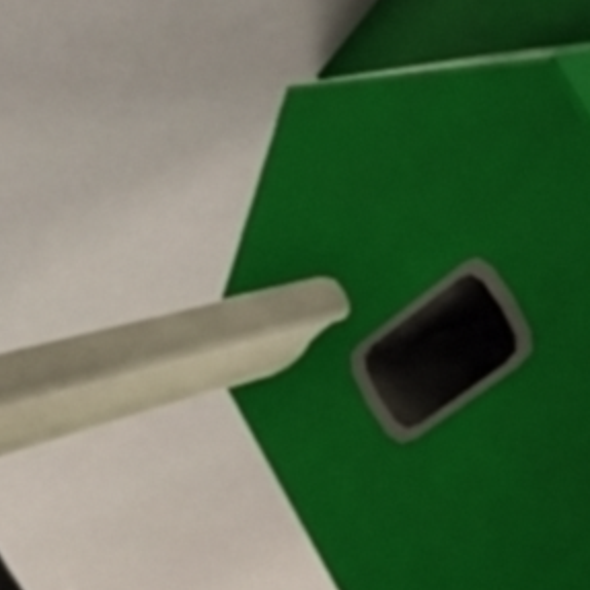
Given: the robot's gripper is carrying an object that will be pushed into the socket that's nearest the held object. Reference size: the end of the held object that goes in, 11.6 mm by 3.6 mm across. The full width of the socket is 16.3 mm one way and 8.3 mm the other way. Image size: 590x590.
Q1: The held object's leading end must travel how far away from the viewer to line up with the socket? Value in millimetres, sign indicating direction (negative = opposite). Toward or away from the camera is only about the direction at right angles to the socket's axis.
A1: 4

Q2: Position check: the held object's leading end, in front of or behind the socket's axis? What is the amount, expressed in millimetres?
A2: in front, 4 mm

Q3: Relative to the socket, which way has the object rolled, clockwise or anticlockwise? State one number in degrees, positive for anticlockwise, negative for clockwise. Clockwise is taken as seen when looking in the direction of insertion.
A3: 2.0

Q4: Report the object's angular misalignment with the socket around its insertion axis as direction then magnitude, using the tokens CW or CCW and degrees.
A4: CCW 2.0

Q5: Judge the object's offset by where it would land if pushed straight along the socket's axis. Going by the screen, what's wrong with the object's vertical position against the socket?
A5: It's high

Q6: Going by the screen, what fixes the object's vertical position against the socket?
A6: Bring it lower
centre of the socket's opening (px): (438, 353)
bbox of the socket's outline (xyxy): [364, 275, 516, 427]
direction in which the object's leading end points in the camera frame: [0.71, -0.18, 0.68]
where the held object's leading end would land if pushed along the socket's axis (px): (451, 284)
